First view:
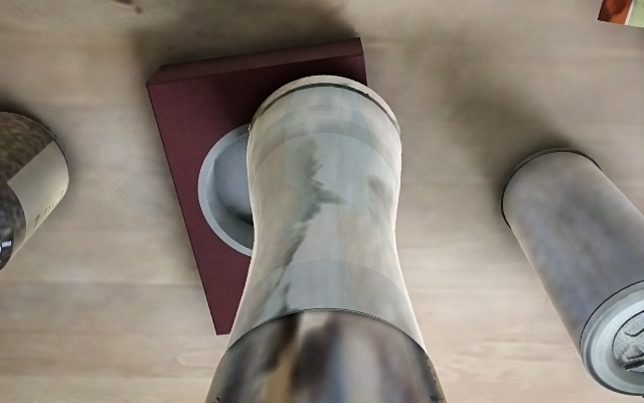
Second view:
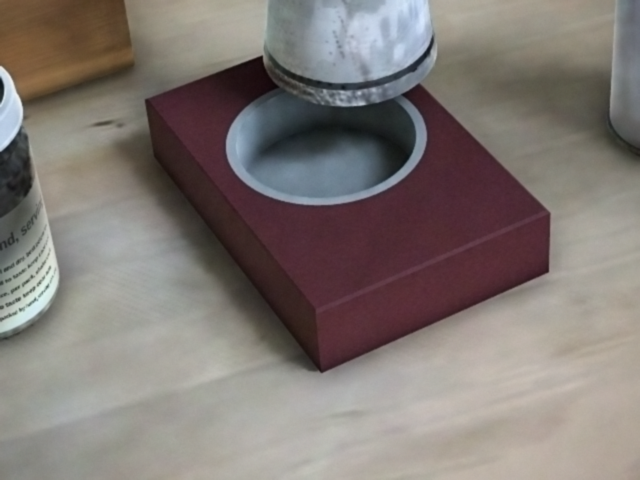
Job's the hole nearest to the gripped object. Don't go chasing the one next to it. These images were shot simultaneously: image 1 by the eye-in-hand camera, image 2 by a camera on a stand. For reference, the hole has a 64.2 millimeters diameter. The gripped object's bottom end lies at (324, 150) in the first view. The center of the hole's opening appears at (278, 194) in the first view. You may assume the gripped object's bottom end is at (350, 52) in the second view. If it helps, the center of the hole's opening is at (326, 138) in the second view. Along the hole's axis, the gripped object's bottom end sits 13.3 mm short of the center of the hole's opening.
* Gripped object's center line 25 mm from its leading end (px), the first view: (324, 178)
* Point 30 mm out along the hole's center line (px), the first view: (273, 228)
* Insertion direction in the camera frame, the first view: [0.00, -0.47, 0.88]
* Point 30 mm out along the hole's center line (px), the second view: (320, 71)
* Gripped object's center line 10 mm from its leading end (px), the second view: (348, 30)
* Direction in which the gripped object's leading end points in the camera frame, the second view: [0.06, 0.72, 0.69]
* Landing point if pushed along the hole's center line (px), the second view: (352, 81)
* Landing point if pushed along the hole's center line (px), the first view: (324, 138)

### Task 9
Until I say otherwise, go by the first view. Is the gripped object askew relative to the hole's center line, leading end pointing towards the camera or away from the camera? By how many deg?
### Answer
1 degree towards

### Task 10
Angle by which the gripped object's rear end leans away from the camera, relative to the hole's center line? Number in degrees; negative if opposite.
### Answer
1

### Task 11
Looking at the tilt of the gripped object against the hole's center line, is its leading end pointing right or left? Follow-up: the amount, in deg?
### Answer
0 degrees

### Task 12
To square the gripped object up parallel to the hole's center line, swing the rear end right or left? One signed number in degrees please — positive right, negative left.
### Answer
0

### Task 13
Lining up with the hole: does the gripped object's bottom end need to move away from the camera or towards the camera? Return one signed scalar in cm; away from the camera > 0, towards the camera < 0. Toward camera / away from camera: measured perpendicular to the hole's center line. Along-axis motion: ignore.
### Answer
2.88

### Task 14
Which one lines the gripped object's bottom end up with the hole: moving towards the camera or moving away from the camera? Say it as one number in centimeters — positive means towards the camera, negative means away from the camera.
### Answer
-2.88
